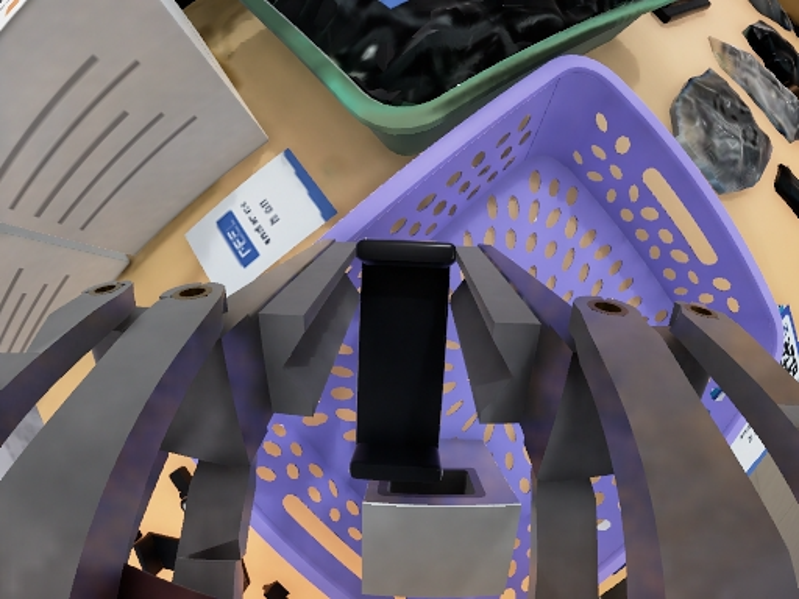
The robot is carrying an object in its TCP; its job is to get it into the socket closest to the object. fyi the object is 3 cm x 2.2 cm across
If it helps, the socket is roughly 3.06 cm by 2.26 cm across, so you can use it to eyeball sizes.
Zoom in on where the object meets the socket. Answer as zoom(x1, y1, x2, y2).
zoom(220, 150, 640, 570)
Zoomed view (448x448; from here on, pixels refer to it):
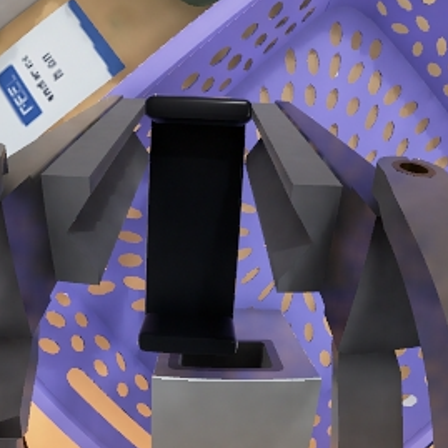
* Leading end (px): [187, 340]
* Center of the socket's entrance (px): [224, 353]
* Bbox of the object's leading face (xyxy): [136, 323, 236, 358]
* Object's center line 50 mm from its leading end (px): [195, 187]
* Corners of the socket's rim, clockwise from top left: [181, 339], [263, 341], [273, 368], [178, 366]
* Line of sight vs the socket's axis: 65°
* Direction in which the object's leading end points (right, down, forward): [-0.05, 1.00, 0.03]
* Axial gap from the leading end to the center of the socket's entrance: 7.7 mm
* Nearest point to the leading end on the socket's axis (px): [225, 333]
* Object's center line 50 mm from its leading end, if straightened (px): [194, 186]
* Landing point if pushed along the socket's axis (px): [186, 361]
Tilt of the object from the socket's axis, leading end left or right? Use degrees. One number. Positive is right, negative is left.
-1
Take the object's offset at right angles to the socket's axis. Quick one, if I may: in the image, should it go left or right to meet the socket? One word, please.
right
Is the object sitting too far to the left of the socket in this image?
Yes
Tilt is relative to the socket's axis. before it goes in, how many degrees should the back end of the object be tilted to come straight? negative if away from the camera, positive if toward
-5°
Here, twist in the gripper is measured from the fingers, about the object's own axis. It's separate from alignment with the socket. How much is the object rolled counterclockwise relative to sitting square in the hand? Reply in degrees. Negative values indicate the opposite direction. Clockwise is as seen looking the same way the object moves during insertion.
1
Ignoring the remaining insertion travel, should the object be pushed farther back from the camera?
Yes.
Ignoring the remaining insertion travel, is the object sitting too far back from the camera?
No.
